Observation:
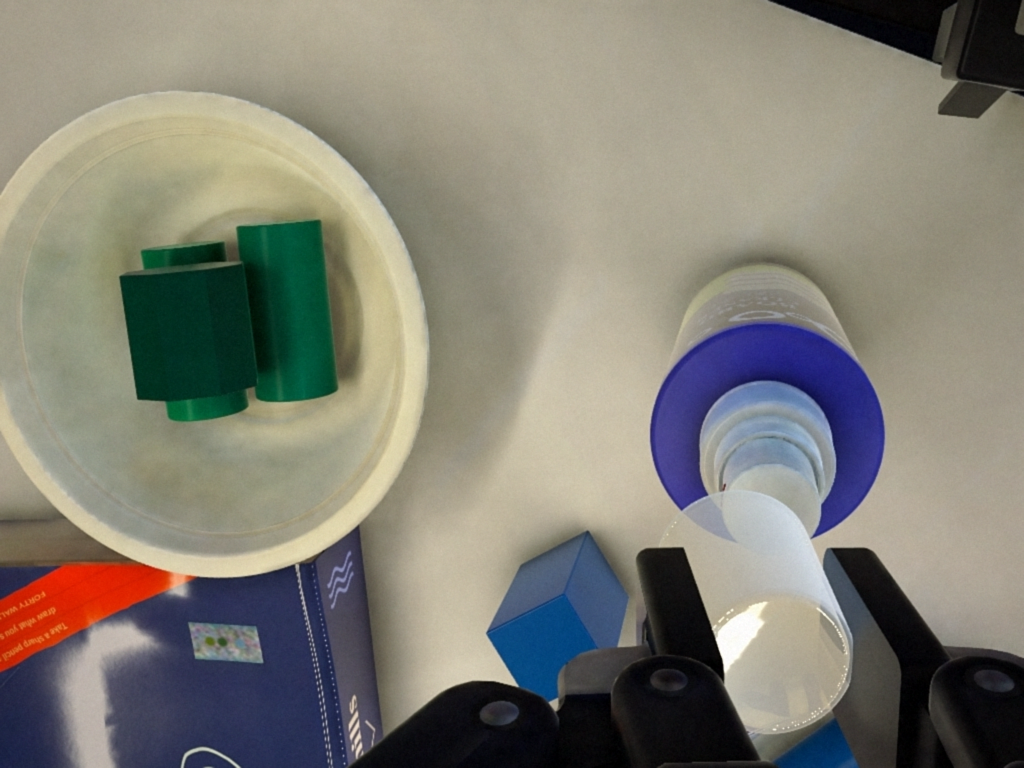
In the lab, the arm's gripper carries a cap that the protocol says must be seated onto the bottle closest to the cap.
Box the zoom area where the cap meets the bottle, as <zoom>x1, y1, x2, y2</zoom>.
<zoom>590, 400, 920, 730</zoom>
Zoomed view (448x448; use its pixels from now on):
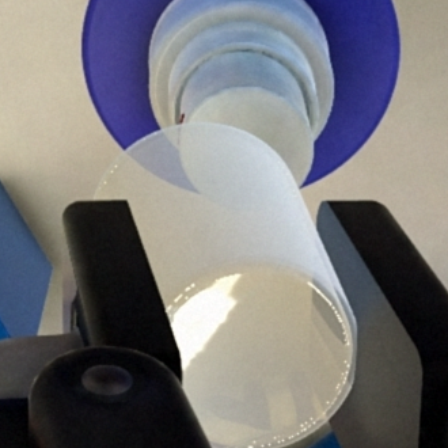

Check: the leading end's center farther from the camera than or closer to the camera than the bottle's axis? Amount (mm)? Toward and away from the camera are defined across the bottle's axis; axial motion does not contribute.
Farther, 0.4 mm

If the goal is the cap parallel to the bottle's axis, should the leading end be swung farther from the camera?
Yes

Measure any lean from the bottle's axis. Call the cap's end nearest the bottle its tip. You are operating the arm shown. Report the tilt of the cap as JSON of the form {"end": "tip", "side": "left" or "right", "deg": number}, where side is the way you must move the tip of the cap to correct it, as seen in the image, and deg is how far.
{"end": "tip", "side": "right", "deg": 10}
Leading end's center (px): x=195, y=219
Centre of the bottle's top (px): x=246, y=150
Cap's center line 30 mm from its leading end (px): x=248, y=353
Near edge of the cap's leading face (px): x=195, y=121
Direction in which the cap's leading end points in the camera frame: [0.01, -0.29, 0.96]

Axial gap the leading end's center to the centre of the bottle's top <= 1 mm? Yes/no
No
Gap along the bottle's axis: 24.7 mm
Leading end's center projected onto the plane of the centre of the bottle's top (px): x=197, y=153
